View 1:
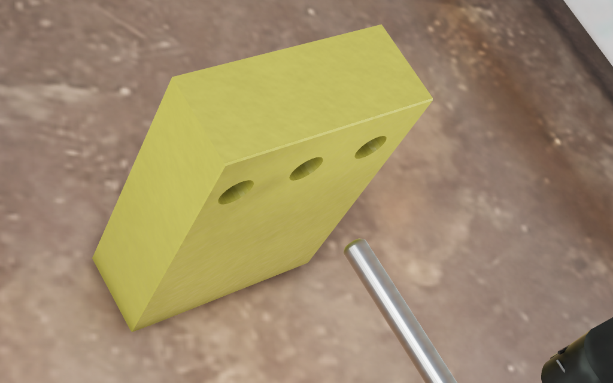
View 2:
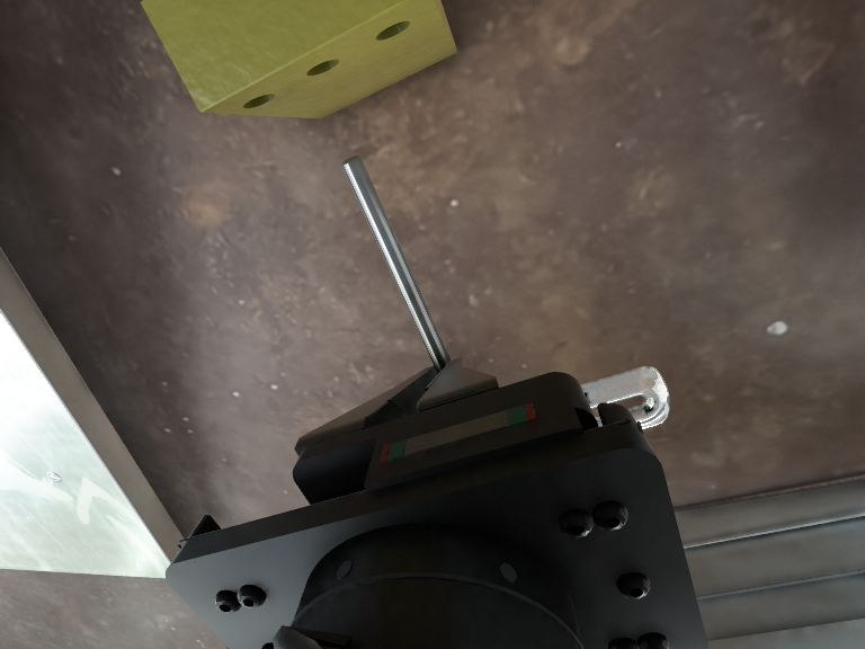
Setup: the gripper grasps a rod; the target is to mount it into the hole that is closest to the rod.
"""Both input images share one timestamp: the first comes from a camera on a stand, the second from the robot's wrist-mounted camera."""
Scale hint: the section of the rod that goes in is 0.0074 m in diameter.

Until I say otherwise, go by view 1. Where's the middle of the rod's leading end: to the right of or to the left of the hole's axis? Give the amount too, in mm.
0 mm
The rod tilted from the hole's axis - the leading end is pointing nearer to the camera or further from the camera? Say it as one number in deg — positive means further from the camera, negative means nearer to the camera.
-1
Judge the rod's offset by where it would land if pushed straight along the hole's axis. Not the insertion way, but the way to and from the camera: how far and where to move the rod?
5 mm farther from the camera
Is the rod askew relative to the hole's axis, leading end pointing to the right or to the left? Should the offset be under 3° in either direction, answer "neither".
neither
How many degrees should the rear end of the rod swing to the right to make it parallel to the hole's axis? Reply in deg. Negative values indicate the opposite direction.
0
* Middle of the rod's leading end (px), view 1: [352, 243]
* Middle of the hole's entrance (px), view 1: [306, 168]
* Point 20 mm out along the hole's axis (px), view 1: [341, 224]
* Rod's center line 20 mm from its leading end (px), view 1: [390, 303]
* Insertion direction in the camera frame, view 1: [-0.50, -0.81, 0.31]
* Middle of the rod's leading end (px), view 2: [349, 158]
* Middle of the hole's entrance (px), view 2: [323, 67]
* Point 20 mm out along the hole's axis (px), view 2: [350, 130]
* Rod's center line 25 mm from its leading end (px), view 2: [380, 226]
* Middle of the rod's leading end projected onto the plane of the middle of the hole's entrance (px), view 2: [311, 70]
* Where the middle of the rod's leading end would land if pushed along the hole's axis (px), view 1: [302, 165]
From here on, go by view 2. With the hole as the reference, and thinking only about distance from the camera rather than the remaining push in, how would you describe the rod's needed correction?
Further from the camera
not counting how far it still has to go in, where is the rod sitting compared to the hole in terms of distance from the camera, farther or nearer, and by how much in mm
nearer, 3 mm
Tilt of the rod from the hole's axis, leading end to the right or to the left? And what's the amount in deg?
1° left
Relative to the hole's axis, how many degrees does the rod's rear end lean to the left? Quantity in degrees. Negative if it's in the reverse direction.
-1
